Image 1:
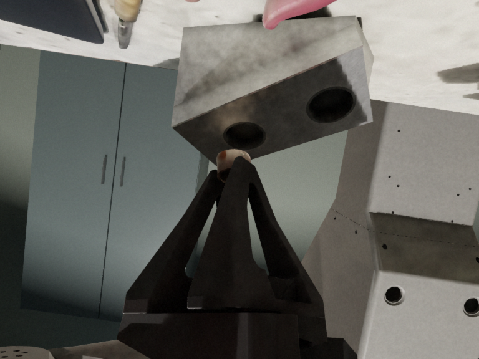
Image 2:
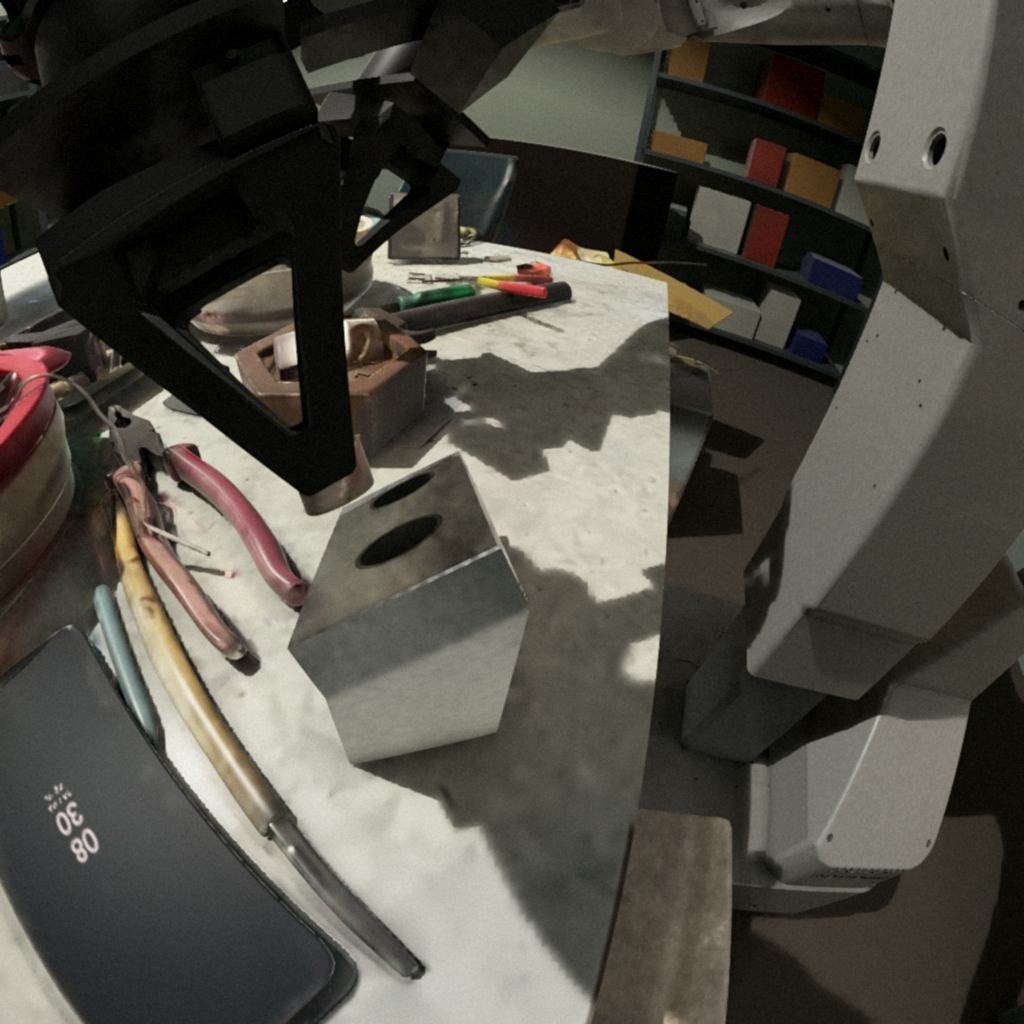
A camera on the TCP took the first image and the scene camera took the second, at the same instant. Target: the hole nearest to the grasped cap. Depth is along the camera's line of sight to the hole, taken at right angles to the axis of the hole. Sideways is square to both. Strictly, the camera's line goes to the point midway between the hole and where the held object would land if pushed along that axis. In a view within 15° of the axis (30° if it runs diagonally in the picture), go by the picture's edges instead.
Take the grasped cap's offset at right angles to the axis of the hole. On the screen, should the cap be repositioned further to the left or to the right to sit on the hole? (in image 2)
It should be repositioned further to the right.

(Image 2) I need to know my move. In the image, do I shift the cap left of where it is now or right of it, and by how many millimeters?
Right of it, 7.9 mm

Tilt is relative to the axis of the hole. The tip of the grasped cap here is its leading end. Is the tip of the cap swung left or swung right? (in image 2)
It's swung left.

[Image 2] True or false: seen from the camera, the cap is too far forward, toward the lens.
True

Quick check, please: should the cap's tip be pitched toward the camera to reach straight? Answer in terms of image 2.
Yes

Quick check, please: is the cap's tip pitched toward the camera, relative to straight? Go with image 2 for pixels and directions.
No
